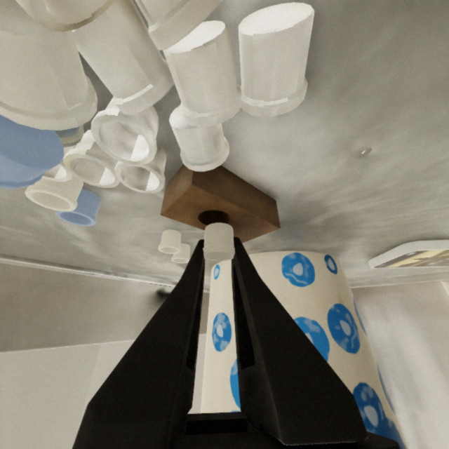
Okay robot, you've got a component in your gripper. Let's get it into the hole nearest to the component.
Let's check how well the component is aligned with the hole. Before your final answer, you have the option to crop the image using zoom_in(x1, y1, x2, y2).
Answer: zoom_in(160, 180, 260, 280)
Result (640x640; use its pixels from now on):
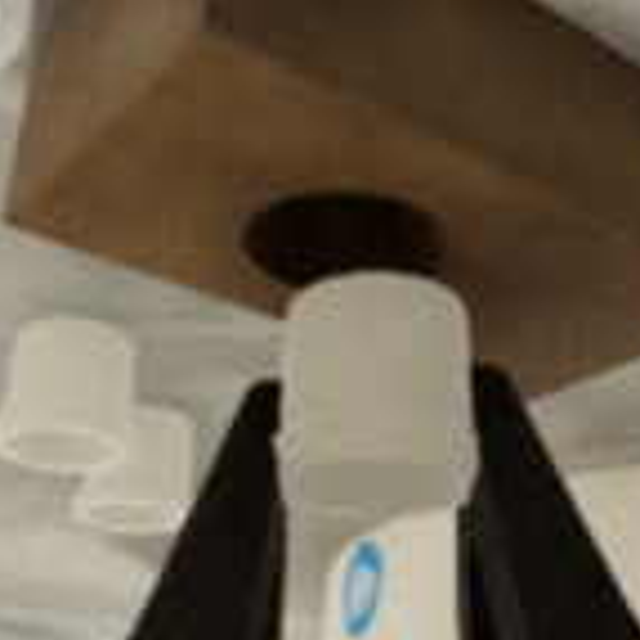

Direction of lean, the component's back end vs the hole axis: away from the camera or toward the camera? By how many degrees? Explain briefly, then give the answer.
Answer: If it were straight, the component would be seen about 64° from end-on
It's seen about 64° from end-on
Its back end leans 64 - 64 = 0°
Answer: 0 degrees

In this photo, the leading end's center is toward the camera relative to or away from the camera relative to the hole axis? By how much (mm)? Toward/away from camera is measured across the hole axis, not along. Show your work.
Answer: Leading end at (377, 312), hole at (346, 247)
Gap along the axis ≈ 1.8 mm
Pushed straight in, it lands at (377, 294)
Its miss has a component of 47.0 px away from the camera
Scale that way ≈ 5.26 px/mm
Offset = 47.0 / 5.26 = 8.9 mm
Answer: away, 8.9 mm

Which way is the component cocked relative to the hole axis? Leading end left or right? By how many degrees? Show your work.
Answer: Leading end at (377, 312)
10 mm back along its center line: (376, 412)
If it were straight, that would be at (375, 412)
The difference has a component of 1.1 px right
At about 11.14 px/mm, that's 1.1 / 11.14 = 0.1 mm
Its back end leans asin(0.1 / 10) = 1° that way, so its leading end points left
Answer: left, 1 degree
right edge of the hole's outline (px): (450, 249)
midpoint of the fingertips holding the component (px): (374, 407)
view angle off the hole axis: 60 degrees
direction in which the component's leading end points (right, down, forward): [-0.01, -0.88, 0.47]
